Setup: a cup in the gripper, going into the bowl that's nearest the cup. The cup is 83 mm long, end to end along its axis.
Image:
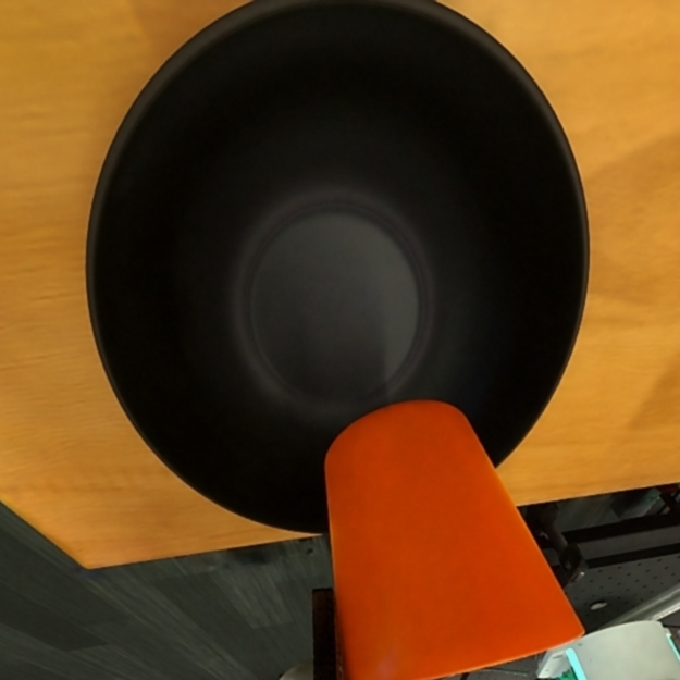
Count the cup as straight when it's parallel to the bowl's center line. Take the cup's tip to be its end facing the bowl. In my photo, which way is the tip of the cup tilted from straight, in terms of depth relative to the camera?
Toward the camera

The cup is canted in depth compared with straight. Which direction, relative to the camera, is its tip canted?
Toward the camera

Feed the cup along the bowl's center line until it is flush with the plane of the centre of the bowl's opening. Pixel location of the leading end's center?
[386, 420]

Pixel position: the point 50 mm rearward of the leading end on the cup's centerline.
[429, 565]

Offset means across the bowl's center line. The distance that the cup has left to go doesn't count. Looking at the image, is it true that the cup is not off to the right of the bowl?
No

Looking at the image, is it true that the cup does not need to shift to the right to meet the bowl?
Yes

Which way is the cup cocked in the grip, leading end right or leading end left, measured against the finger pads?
Left

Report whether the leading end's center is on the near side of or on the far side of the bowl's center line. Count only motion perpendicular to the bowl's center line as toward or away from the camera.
Far side

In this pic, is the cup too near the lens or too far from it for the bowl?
Too far

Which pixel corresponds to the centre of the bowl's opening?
[355, 396]
